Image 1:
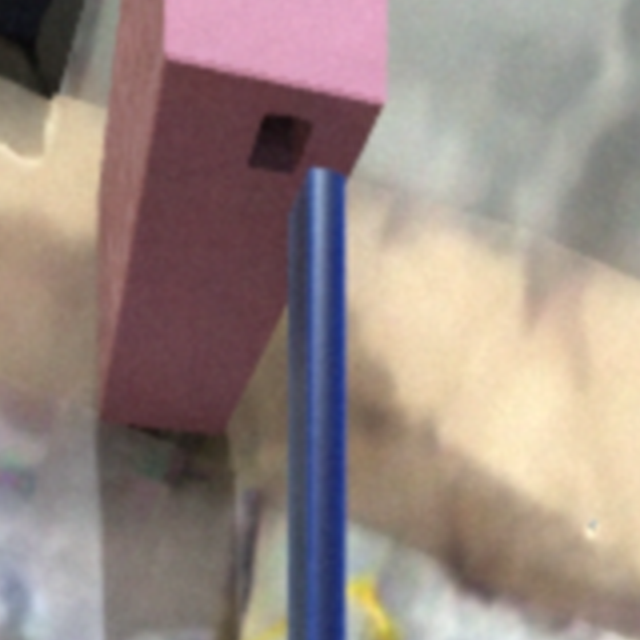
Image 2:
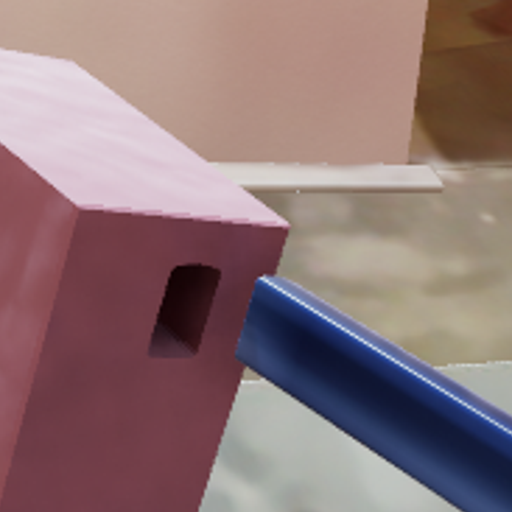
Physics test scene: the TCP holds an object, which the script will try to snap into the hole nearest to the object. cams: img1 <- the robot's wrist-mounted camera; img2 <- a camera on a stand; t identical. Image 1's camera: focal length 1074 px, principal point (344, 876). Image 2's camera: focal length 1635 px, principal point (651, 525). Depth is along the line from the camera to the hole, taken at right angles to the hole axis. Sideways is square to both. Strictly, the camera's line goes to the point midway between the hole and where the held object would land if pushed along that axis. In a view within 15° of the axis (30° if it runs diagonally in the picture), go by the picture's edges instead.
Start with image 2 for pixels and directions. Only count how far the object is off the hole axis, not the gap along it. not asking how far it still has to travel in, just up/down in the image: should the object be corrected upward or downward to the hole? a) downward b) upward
a
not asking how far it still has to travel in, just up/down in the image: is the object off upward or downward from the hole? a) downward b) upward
b
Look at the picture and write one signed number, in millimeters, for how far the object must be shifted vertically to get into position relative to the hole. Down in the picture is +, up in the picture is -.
+4 mm
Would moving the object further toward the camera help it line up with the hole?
Yes
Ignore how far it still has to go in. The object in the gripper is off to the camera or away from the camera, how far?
Away from the camera, 2 mm.
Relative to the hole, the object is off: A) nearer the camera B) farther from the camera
B
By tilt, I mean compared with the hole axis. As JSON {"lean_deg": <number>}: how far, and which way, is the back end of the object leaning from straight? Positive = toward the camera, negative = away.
{"lean_deg": 4}
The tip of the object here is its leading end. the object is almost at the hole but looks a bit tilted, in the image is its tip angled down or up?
its tip is angled down.
